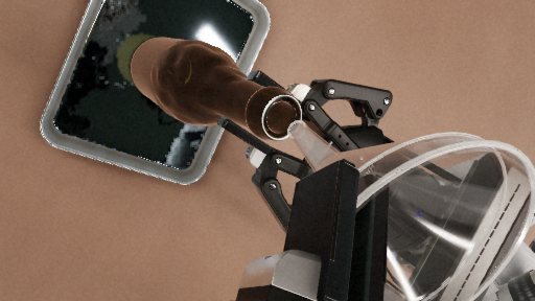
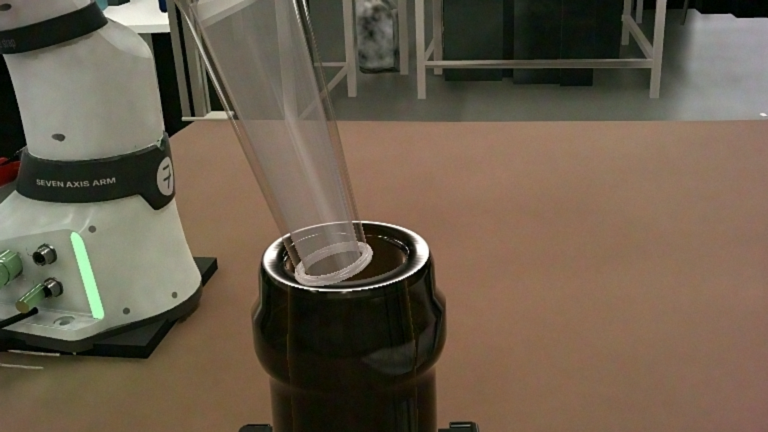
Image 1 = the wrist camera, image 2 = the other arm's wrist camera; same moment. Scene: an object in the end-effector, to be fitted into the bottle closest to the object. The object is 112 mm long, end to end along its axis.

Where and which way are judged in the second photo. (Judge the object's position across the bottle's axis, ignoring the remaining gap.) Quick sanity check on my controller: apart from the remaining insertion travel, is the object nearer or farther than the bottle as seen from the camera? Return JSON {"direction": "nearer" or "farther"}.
{"direction": "nearer"}
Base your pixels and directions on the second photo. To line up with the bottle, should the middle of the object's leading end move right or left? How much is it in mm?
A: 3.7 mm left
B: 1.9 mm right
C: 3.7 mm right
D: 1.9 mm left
B
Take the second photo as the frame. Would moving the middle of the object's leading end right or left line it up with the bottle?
Right
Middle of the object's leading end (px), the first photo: (296, 129)
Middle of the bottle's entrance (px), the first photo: (282, 118)
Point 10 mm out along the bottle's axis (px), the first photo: (291, 121)
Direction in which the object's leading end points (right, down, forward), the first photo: [-0.34, -0.48, 0.81]
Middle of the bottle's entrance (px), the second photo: (345, 253)
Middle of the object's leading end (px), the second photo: (335, 267)
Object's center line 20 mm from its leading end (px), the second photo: (293, 146)
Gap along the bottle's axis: 2.7 mm
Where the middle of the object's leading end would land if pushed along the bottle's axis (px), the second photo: (336, 283)
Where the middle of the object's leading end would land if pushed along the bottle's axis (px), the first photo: (294, 128)
